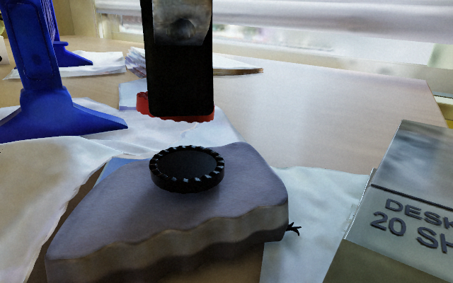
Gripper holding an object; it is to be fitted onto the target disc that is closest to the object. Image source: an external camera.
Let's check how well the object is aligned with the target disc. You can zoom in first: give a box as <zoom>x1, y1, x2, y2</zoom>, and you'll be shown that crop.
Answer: <zoom>90, 60, 260, 230</zoom>
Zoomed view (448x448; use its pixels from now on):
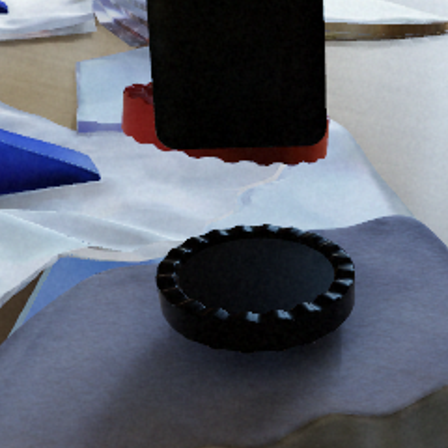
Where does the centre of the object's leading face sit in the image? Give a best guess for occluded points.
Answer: x=227, y=141
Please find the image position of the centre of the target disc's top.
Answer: x=256, y=265
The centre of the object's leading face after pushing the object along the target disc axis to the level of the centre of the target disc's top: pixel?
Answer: x=230, y=250
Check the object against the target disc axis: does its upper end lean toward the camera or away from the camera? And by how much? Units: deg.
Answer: Away, 9°
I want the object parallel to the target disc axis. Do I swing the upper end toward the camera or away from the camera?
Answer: Toward
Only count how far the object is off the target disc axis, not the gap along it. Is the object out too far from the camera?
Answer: Yes
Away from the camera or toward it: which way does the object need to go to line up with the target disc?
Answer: toward
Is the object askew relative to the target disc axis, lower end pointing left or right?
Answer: Left
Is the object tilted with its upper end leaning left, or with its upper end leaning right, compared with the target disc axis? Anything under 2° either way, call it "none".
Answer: Right
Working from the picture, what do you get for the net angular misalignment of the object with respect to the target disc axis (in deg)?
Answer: 12°
